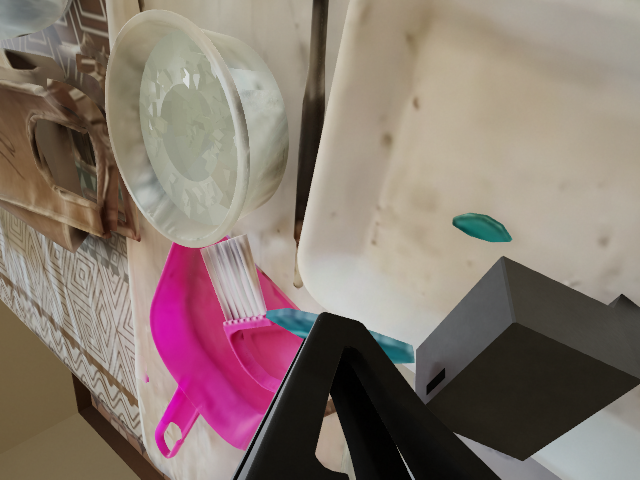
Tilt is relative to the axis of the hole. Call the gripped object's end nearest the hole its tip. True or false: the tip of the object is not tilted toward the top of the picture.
False
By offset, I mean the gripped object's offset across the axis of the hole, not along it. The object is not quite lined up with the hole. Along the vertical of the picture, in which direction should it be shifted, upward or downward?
Downward
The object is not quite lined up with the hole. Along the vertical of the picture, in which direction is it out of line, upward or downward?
Upward
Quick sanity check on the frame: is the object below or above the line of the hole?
Above
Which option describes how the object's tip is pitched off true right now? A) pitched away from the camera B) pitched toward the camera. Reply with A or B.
A
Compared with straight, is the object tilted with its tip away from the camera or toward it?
It's tilted with its tip away from the camera.
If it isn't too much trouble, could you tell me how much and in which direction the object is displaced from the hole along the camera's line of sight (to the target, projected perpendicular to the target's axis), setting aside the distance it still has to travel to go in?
6.5 mm away from the camera
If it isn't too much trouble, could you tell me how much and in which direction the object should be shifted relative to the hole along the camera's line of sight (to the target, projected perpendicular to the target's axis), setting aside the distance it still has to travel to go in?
6.5 mm toward the camera
